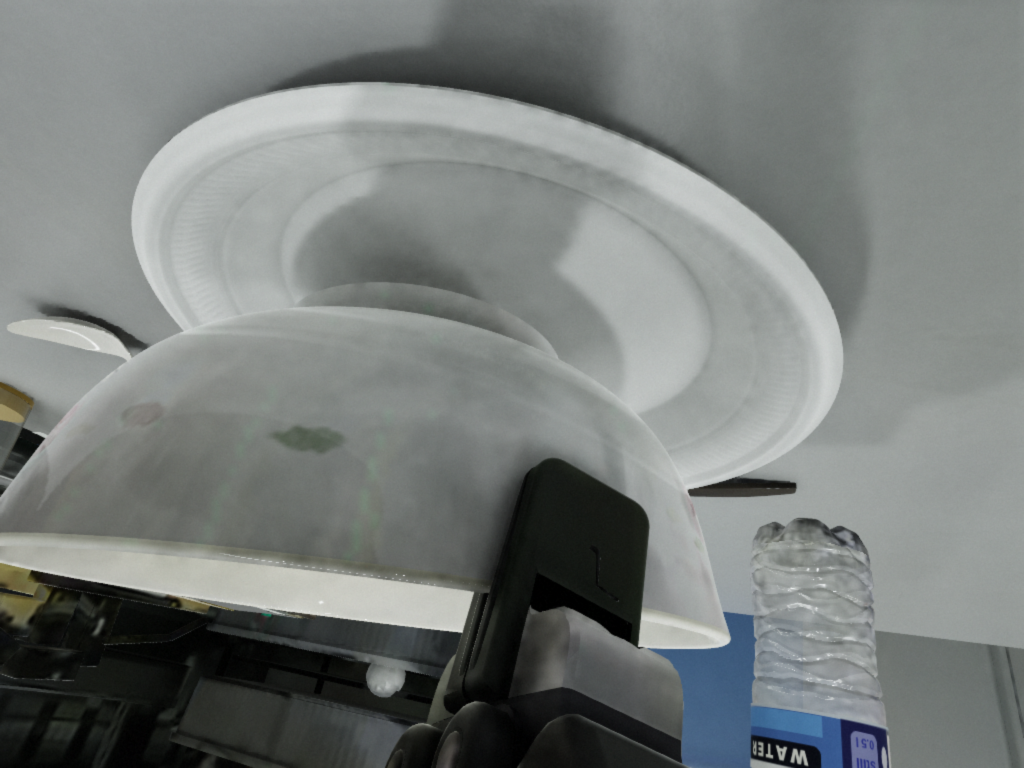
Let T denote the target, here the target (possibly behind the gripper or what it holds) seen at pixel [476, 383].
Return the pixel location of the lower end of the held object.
[424, 360]
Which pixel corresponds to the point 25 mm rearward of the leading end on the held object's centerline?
[411, 433]
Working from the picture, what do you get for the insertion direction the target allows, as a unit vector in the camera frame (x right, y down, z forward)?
[0.19, -0.87, 0.46]
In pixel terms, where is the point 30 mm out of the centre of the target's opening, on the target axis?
[457, 462]
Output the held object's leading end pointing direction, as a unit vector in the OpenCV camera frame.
[0.10, -0.90, 0.42]
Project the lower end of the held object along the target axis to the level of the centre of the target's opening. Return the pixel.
[429, 346]
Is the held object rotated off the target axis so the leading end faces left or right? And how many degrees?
5.3 degrees left
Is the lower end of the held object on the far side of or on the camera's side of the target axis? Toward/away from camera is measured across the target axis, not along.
Camera's side
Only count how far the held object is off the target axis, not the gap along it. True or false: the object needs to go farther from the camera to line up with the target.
True
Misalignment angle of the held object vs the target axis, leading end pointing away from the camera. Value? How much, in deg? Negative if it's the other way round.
-2.2
